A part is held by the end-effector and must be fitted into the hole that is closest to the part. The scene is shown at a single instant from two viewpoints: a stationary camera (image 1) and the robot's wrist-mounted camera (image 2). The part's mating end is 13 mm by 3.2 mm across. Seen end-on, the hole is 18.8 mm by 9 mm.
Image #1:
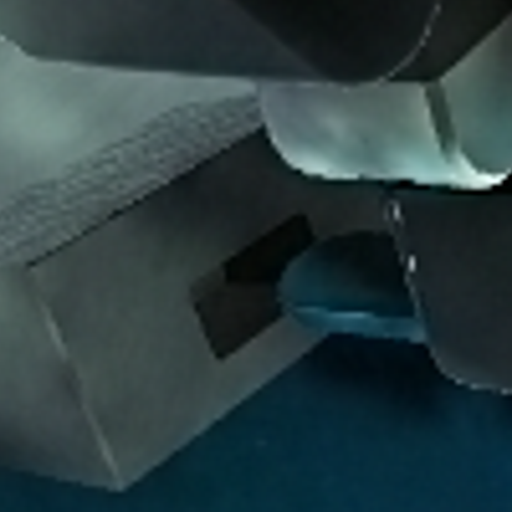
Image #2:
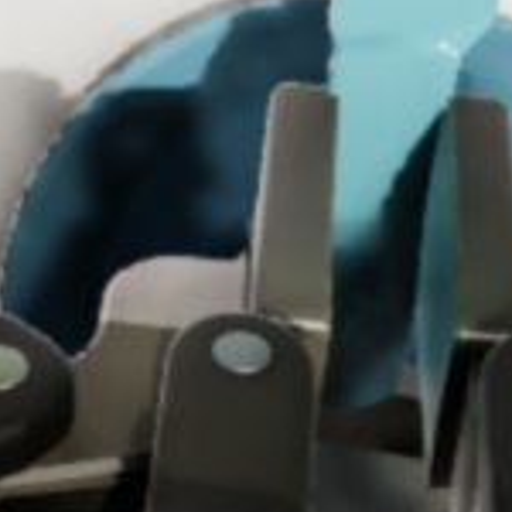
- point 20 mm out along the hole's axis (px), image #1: (403, 283)
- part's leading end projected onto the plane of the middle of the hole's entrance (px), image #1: (274, 274)
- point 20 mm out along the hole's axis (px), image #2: (376, 318)
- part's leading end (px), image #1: (293, 274)
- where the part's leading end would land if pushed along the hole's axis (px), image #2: (340, 414)
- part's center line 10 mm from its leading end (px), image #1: (367, 280)

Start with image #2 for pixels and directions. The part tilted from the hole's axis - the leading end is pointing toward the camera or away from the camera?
toward

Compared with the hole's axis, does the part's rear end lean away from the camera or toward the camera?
away

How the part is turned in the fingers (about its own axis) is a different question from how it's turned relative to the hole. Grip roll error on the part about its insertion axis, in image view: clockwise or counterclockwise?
counterclockwise

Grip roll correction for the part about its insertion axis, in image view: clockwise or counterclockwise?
clockwise
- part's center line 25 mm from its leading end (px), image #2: (364, 254)

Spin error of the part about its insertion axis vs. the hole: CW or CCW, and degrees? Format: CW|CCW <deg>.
CCW 11
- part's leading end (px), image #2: (343, 401)
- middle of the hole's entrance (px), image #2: (358, 417)
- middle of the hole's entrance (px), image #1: (261, 284)
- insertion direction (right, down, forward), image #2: [-0.11, 0.77, 0.63]

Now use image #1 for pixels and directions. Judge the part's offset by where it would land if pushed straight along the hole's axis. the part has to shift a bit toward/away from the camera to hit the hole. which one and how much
toward, 2 mm
